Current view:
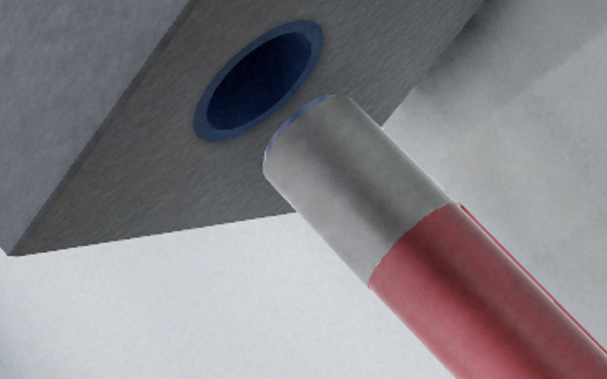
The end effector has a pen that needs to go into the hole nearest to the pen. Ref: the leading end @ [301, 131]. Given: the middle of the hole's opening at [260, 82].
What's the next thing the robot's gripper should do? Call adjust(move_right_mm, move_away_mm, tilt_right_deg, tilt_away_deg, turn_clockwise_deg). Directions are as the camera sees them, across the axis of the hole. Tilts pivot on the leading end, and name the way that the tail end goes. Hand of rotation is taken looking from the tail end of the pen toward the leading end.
adjust(0.3, -3.0, -1, 0, 0)
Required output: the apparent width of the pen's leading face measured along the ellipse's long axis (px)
116 px
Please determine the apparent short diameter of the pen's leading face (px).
43 px
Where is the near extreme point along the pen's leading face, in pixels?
[285, 114]
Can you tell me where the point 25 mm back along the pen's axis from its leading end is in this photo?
[479, 314]
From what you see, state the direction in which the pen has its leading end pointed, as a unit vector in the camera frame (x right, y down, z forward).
[-0.69, -0.70, 0.18]
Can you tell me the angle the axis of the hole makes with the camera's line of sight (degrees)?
65.8 deg
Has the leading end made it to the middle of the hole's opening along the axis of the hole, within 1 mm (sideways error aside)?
no
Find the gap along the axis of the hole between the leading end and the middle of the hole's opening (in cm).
0.52 cm
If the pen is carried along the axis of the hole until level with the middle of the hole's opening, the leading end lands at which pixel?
[266, 93]
